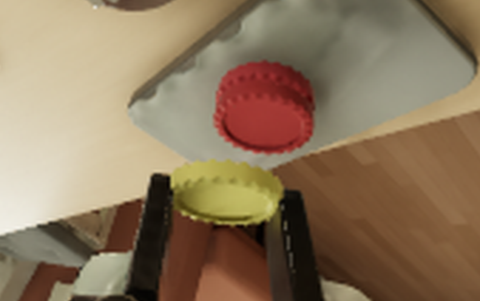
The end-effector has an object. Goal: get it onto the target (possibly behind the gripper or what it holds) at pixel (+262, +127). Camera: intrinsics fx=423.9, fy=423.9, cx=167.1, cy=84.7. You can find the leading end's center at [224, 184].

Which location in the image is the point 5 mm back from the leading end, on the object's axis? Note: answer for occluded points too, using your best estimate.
[223, 201]

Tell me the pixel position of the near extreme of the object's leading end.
[226, 158]

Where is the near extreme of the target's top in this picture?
[267, 95]

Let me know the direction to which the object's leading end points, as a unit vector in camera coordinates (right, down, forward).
[0.12, -0.79, 0.60]

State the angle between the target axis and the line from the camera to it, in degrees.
52 degrees

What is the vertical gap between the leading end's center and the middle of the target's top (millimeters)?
25 mm

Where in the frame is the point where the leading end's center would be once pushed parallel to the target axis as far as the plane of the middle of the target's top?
[234, 116]

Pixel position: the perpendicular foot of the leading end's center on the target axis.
[255, 196]

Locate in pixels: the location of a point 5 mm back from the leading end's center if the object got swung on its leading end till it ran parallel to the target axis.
[221, 200]

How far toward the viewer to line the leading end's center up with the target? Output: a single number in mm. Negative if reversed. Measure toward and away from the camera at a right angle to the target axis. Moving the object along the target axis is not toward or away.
-4

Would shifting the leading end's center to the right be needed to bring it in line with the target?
yes

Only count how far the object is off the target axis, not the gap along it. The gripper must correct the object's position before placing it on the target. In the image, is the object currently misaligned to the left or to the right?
To the left

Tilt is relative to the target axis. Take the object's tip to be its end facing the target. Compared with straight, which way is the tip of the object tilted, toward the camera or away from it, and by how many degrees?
Toward the camera, 5°

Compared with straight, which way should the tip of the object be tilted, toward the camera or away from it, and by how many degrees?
Away from the camera, 5°

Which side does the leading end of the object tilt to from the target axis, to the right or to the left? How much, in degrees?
left, 5 degrees

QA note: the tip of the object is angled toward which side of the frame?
Left
